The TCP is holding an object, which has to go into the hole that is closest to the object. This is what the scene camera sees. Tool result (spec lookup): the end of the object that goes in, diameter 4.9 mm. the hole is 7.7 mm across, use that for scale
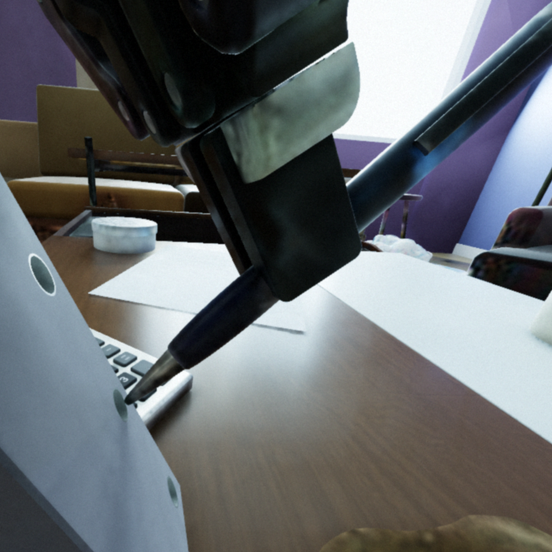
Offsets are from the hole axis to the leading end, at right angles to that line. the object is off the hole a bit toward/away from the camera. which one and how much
away, 2.8 mm

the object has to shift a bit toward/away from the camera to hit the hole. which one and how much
toward, 2.8 mm

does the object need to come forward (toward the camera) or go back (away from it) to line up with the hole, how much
forward, 2.8 mm

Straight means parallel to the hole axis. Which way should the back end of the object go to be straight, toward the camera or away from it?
Away from the camera, by 2°.

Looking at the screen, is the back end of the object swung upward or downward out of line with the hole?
upward

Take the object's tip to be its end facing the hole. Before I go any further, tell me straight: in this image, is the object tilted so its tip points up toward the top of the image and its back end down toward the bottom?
No

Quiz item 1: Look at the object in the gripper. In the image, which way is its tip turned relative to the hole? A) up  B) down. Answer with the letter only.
B
